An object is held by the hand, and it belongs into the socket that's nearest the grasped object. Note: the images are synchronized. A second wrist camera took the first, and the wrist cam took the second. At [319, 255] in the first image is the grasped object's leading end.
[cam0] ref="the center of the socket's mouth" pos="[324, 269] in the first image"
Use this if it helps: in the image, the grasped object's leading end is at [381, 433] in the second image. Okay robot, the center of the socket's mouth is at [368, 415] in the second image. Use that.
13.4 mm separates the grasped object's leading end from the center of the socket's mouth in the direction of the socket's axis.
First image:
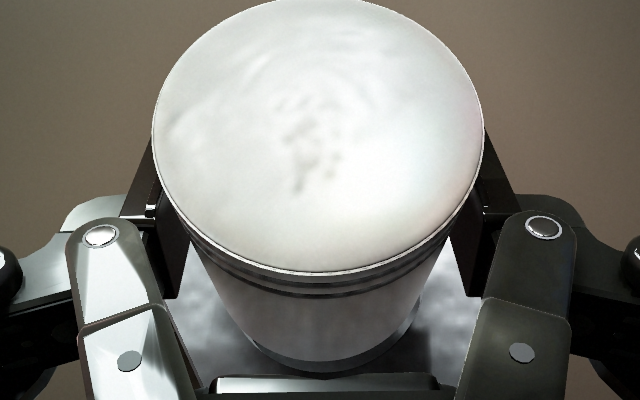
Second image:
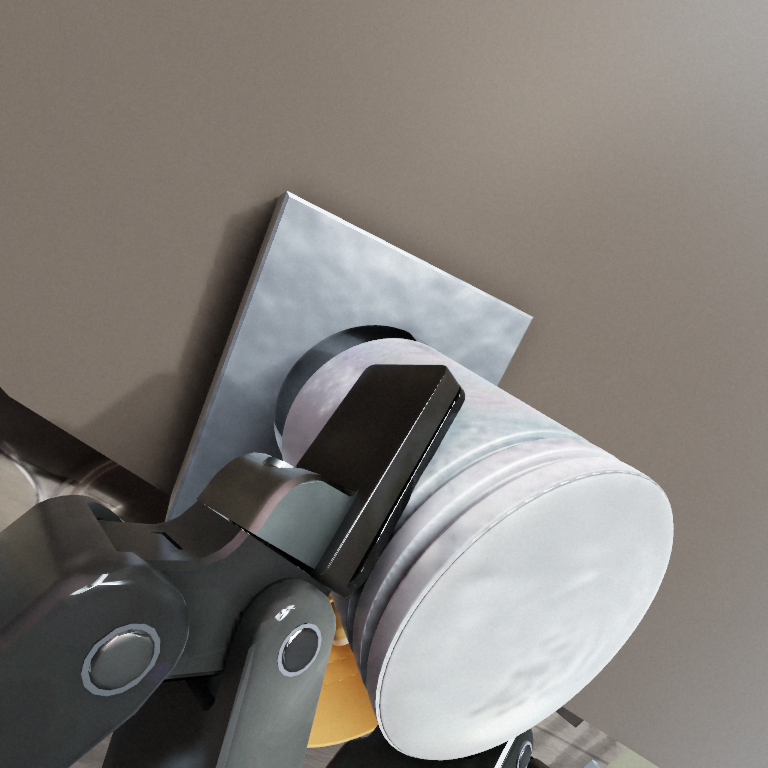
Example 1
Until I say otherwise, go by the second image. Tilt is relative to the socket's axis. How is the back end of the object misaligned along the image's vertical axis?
Tilted down
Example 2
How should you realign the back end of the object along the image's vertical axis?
Tilt it up
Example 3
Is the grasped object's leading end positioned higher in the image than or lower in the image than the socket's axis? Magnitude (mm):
0 mm
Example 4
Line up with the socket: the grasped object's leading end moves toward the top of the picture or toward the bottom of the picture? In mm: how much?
0 mm
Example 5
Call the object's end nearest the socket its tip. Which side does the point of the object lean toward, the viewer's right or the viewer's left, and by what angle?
The viewer's left, 5°
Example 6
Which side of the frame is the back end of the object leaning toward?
Right
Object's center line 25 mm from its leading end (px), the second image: [420, 480]
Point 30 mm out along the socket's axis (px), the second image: [400, 462]
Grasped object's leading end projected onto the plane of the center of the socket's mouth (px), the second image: [368, 414]
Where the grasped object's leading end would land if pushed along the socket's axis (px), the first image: [323, 268]
